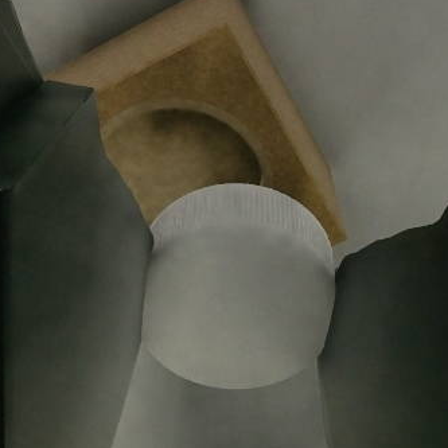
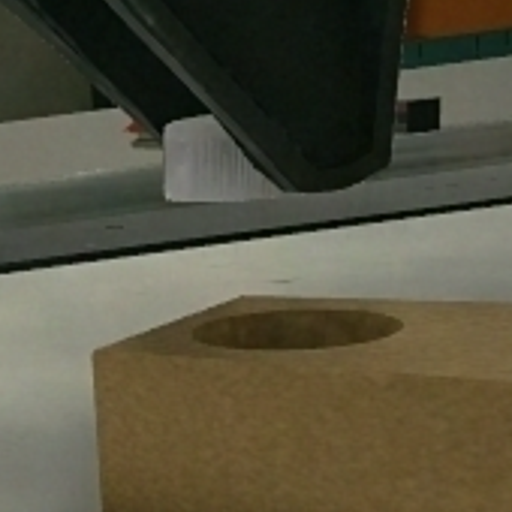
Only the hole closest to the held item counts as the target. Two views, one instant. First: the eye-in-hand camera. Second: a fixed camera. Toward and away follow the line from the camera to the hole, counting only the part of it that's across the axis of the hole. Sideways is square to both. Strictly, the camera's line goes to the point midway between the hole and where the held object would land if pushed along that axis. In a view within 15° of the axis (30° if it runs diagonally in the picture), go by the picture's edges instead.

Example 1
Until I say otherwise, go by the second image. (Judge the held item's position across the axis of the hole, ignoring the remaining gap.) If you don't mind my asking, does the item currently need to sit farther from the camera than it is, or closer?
closer
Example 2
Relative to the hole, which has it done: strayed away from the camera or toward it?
away
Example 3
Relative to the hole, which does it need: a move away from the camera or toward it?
toward
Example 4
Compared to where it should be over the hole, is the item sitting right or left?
left
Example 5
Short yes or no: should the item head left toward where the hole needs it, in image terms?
No
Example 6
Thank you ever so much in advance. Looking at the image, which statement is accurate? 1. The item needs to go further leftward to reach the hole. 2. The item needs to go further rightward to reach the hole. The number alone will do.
2
